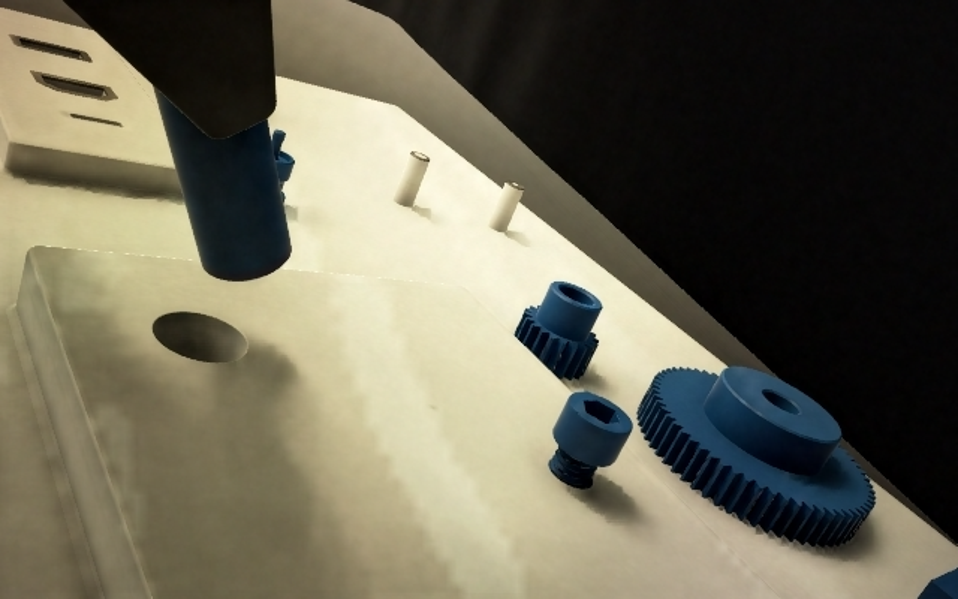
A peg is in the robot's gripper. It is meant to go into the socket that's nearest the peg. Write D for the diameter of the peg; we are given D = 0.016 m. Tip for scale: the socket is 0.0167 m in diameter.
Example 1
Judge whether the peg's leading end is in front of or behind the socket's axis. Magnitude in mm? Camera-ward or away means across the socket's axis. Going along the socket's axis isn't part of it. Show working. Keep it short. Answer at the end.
Lower end at [247, 256], socket at [201, 336]
Gap along the axis ≈ 15.8 mm
Pushed straight in, it lands at [224, 330]
Its miss has a component of 11.7 px away from the viewer
Scale that way ≈ 2.65 px/mm
Offset = 11.7 / 2.65 = 4.4 mm
=> Behind, 4.4 mm
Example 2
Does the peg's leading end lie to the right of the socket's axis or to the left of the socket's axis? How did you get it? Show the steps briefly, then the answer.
Lower end at [247, 256], socket at [201, 336]
Gap along the axis ≈ 15.8 mm
Pushed straight in, it lands at [224, 330]
Its miss has a component of 20.1 px to the right
Scale that way ≈ 5.64 px/mm
Offset = 20.1 / 5.64 = 3.6 mm
=> Right
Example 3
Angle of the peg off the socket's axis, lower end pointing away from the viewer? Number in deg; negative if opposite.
14
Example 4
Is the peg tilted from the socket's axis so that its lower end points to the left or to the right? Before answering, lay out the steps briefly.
Lower end at [247, 256]
20 mm back along its center line: [224, 158]
If it were straight, that would be at [279, 154]
The difference has a component of 50.5 px to the left
At about 6.17 px/mm, that's 50.5 / 6.17 = 8.2 mm
Its rear end leans asin(8.2 / 20) = 24° that way, so its lower end points to the right
=> Right
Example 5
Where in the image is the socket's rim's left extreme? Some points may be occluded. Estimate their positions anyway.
[153, 323]
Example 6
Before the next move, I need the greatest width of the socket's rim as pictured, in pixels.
96 px
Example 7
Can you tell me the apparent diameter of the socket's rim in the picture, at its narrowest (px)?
46 px
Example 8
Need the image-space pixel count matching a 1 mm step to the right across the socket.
5.7
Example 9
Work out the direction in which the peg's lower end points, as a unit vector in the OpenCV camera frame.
[0.02, 0.78, 0.63]
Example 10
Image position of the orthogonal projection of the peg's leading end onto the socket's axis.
[224, 259]
